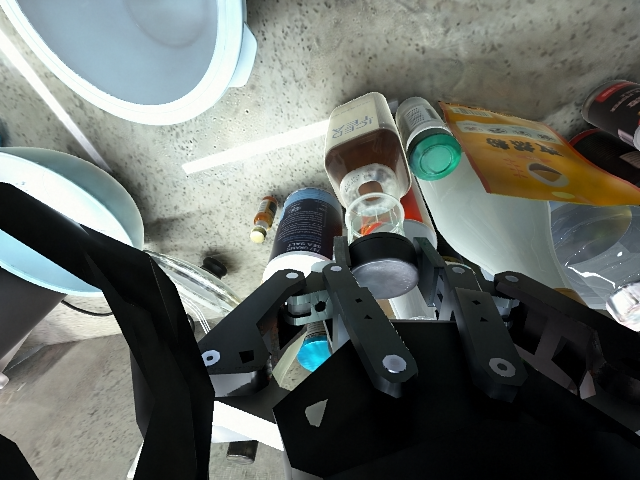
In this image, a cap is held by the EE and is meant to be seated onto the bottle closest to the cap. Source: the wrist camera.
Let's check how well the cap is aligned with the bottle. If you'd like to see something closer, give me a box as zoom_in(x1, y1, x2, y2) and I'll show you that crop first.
zoom_in(310, 170, 440, 300)
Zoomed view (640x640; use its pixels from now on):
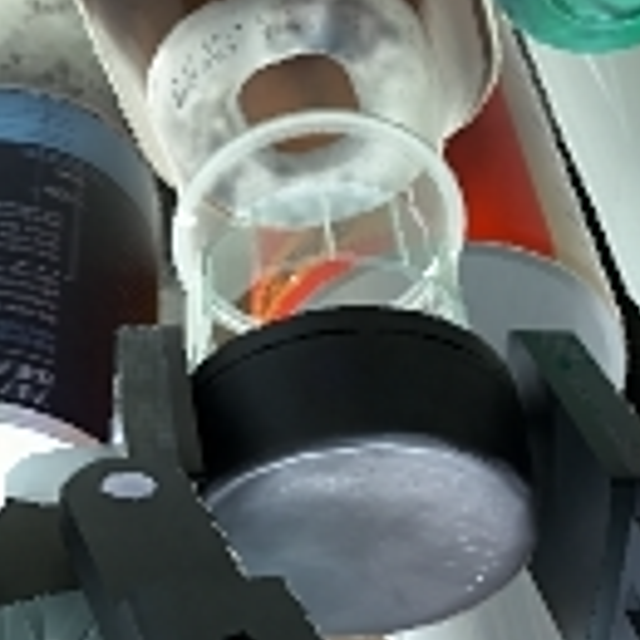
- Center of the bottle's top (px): (330, 366)
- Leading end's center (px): (340, 421)
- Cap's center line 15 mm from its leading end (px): (355, 527)
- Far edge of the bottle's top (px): (343, 468)
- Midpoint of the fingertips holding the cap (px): (334, 404)
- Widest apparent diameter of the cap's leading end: 349 px
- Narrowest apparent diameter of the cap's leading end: 218 px
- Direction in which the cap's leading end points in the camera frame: [0.03, -0.73, 0.68]
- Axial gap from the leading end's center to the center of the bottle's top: 10 mm
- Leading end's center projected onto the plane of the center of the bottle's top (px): (333, 365)
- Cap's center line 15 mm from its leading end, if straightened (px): (352, 514)

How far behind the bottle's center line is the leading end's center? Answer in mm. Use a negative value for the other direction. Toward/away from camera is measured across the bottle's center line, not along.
0

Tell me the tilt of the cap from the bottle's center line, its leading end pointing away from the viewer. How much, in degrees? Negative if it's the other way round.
-8

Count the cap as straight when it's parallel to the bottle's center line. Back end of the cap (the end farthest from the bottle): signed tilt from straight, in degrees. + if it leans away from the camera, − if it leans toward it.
8°
